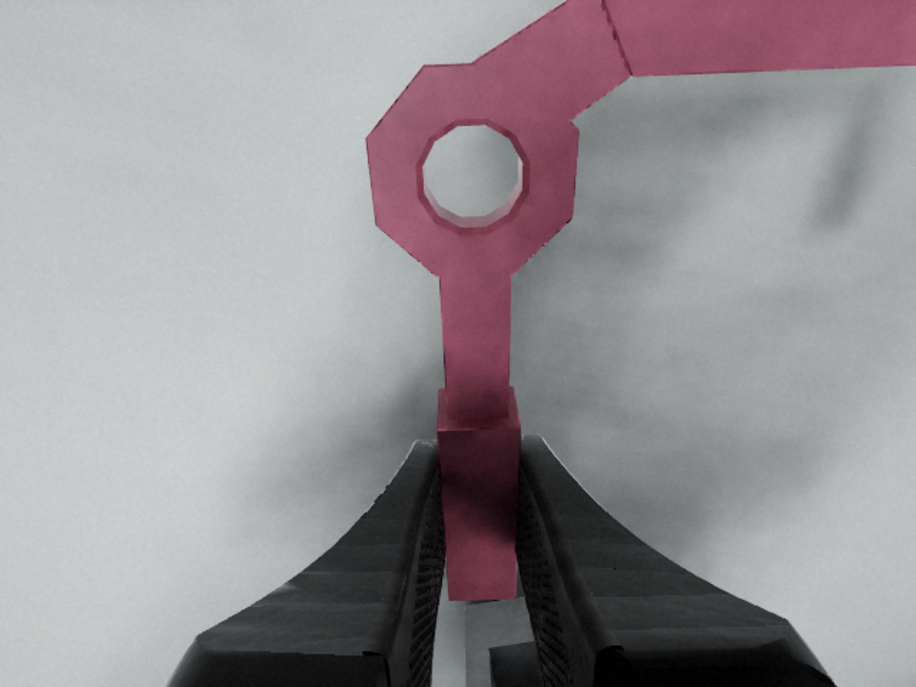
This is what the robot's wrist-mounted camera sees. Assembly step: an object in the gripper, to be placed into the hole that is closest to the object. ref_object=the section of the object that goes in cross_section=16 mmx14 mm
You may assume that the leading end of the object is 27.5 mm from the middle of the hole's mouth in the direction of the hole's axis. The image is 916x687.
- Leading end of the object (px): (481, 574)
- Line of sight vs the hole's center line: 46.1°

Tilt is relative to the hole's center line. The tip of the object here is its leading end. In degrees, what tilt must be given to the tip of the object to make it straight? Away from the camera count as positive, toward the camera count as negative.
-18.4°

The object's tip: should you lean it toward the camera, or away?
toward
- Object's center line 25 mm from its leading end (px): (479, 503)
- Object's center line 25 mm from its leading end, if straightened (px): (463, 483)
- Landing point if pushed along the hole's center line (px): (498, 667)

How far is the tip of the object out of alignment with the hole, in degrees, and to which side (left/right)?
6.6 degrees, left
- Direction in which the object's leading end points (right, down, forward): [0.04, 0.87, 0.50]

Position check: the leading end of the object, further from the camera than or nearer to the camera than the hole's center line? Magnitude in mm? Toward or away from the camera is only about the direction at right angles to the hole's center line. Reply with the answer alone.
Further, 1 mm

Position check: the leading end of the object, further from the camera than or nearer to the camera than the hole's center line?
Further
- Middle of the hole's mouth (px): (521, 665)
